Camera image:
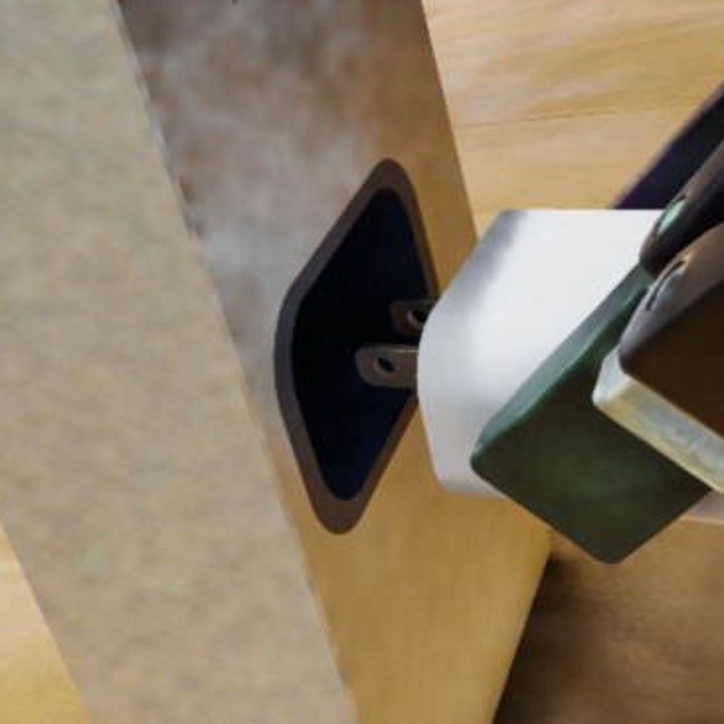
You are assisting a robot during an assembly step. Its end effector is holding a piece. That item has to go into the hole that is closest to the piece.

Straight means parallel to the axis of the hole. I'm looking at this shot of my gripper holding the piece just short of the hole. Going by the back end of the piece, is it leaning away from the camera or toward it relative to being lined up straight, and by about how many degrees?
Toward the camera, 2°

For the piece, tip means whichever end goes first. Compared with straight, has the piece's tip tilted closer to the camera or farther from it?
Farther from the camera.

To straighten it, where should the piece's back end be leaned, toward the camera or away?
It should be leaned away from the camera.

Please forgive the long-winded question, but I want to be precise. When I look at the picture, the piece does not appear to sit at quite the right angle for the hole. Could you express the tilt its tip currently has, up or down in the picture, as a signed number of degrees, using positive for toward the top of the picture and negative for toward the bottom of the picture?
+4°

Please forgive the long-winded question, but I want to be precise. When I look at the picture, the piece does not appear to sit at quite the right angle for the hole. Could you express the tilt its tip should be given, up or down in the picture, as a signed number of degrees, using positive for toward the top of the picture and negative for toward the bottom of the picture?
-4°
